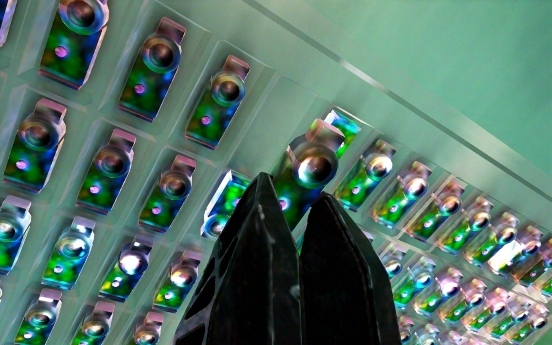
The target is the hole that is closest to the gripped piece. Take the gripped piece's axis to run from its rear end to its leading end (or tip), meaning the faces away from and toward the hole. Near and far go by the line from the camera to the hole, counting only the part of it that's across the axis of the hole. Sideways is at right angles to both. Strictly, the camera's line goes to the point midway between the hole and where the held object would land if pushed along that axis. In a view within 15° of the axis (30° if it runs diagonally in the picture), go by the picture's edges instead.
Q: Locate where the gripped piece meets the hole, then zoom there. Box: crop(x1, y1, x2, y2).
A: crop(140, 0, 430, 290)
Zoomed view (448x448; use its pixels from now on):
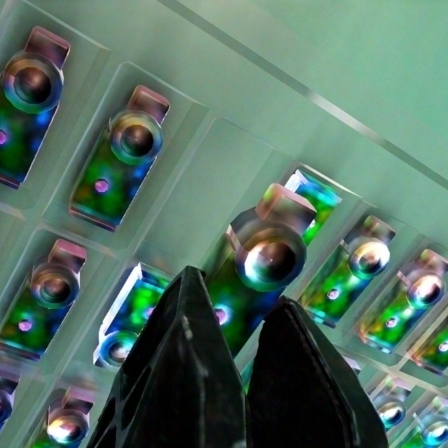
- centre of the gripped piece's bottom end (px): (238, 267)
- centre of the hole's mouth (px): (211, 207)
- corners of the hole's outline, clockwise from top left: (218, 113), (293, 156), (204, 287), (132, 256)
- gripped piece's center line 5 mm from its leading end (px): (245, 281)
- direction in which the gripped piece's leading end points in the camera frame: [-0.20, -0.50, 0.84]
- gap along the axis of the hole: 40.2 mm
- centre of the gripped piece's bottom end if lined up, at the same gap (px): (254, 298)
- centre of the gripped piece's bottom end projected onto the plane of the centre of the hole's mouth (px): (197, 181)
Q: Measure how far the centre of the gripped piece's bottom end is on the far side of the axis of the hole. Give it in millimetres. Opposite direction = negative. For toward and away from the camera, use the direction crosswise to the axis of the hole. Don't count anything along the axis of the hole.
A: -7.7
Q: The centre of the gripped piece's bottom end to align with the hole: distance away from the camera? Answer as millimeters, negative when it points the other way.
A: +7.7
